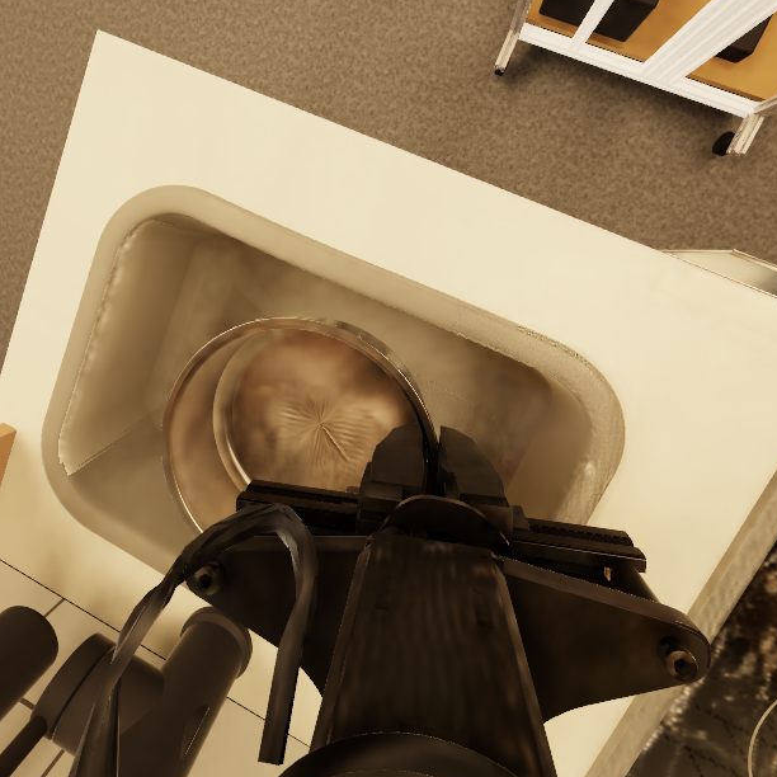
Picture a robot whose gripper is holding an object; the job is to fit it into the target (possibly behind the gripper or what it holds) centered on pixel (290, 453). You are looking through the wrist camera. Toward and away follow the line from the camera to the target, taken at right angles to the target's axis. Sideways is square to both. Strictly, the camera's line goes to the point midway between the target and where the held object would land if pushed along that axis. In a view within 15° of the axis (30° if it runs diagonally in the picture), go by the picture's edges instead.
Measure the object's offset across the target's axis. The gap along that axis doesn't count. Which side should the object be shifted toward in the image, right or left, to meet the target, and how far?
Left, 2.5 mm
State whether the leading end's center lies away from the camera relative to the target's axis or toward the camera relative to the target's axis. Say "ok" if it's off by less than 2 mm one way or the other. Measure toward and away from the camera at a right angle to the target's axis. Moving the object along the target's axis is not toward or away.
toward
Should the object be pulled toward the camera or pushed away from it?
pushed
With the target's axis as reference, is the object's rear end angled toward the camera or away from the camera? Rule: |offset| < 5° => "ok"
ok
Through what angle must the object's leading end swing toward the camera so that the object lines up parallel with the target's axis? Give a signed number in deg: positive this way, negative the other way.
0
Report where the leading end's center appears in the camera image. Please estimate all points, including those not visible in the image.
[320, 422]
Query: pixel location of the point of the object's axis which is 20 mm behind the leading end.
[302, 448]
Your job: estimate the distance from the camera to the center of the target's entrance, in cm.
19.0 cm
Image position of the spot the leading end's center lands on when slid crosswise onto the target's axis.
[282, 464]
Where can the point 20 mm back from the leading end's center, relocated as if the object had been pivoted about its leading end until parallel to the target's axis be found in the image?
[302, 447]
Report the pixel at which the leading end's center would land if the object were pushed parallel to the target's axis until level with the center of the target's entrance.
[327, 412]
